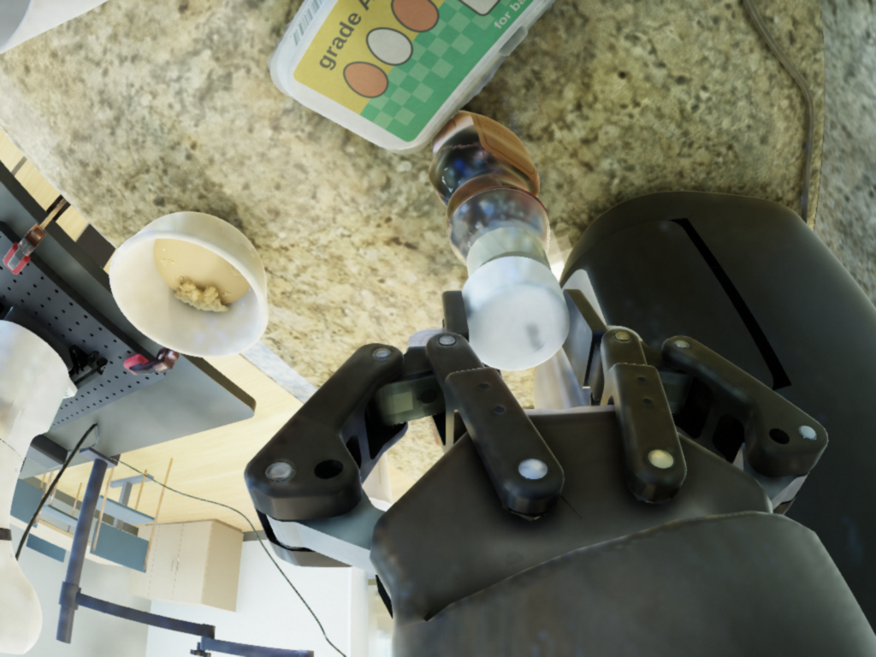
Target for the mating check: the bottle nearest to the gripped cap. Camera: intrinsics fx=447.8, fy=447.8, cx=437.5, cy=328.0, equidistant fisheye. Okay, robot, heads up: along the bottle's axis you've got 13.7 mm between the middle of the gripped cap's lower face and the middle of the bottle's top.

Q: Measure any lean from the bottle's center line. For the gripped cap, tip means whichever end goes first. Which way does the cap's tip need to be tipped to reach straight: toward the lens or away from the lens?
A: Toward the lens, by 15.1°.

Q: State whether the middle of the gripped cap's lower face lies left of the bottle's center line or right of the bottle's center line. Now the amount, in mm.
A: Left, 2.2 mm

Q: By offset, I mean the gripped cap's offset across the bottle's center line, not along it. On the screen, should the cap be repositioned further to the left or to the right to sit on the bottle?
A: It should be repositioned further to the right.

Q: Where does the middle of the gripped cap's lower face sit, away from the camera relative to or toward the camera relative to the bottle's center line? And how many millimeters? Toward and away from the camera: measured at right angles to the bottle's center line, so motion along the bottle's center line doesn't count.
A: Toward, 3.2 mm

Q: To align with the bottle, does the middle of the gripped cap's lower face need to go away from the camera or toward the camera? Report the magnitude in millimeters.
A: Away, 3.2 mm

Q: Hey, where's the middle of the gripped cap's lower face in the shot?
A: (511, 303)

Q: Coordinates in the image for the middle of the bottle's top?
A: (511, 283)

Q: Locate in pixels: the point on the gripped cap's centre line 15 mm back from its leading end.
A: (516, 323)

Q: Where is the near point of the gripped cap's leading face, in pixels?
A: (499, 257)

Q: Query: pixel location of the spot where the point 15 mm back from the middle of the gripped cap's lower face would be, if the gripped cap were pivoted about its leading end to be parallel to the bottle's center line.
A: (517, 331)

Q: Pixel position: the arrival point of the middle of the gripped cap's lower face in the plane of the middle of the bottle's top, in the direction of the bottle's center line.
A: (505, 279)

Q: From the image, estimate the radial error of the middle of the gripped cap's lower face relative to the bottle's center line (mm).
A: 3.9 mm
